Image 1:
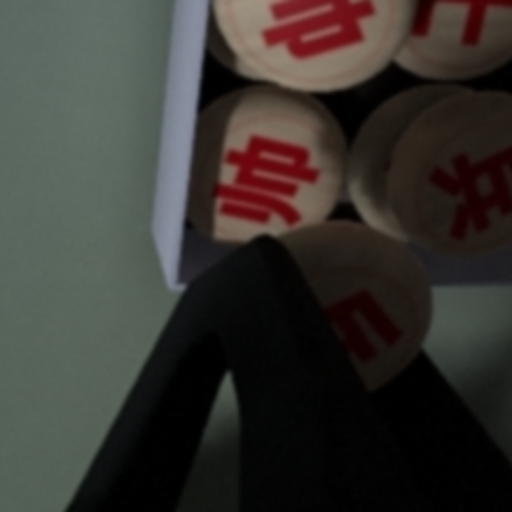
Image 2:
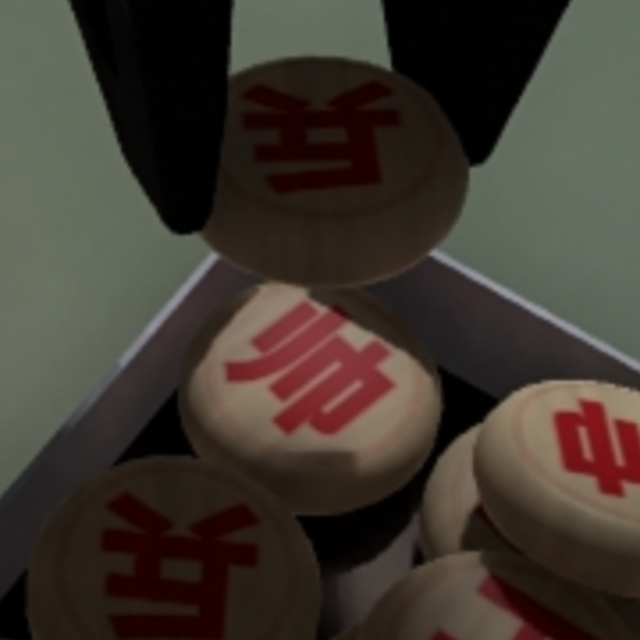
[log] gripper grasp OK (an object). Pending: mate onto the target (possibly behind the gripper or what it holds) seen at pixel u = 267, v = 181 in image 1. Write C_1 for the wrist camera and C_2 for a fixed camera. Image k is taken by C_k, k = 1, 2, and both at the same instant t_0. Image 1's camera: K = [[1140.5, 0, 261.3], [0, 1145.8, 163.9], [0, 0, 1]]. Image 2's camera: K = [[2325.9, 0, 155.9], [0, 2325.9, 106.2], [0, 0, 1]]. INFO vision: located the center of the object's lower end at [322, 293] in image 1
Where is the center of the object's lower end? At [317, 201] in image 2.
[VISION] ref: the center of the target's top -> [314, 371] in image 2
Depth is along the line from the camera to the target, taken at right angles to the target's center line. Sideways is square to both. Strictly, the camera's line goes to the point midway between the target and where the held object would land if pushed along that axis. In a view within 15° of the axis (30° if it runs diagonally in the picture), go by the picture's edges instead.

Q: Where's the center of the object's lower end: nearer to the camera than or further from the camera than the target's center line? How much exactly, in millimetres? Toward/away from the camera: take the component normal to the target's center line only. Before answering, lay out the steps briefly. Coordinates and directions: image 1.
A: Image 1: leading end at [322, 293], target at [267, 181]
Image 2: leading end at [317, 201], target at [314, 371]
Let g be the gap along the axis, d the offset away from image 1's camera, and s the offset to the right in image 1
s ≈ -0.2 mm
In image 1 it looks 16.0 mm out along the axis: 0.52 g + 0.86 d = 16.0
In image 2 it looks 15.3 mm out along the axis: 0.57 g - 0.11 d - 0.81 s = 15.3
Solving: g = 27.0 mm, d = 2.3 mm
Final answer: 2.3 mm further

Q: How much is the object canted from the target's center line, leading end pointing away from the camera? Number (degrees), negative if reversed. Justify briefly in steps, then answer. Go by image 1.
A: Leading end at [322, 293]
10 mm back along its center line: [335, 347]
If it were straight, that would be at [345, 338]
The difference has a component of 4.1 px further from the camera
At about 6.42 px/mm, that's 4.1 / 6.42 = 0.6 mm
Its rear end leans asin(0.6 / 10) = 3° that way, so its leading end points nearer to the camera
Final answer: -3

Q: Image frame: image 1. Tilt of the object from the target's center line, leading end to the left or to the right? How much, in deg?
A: 9 degrees right

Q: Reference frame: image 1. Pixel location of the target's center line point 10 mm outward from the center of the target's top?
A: [284, 214]

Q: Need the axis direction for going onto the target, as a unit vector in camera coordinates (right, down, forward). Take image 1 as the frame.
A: [-0.23, -0.45, 0.86]

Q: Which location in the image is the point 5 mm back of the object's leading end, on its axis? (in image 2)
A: [320, 160]

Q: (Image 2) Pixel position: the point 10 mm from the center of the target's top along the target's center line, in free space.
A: [324, 312]

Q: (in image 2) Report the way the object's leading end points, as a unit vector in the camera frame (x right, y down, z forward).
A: [0.00, 0.76, 0.65]

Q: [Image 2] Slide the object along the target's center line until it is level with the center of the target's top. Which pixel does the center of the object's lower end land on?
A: [289, 367]

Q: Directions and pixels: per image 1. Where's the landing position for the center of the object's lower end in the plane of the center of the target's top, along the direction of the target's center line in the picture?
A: [272, 194]
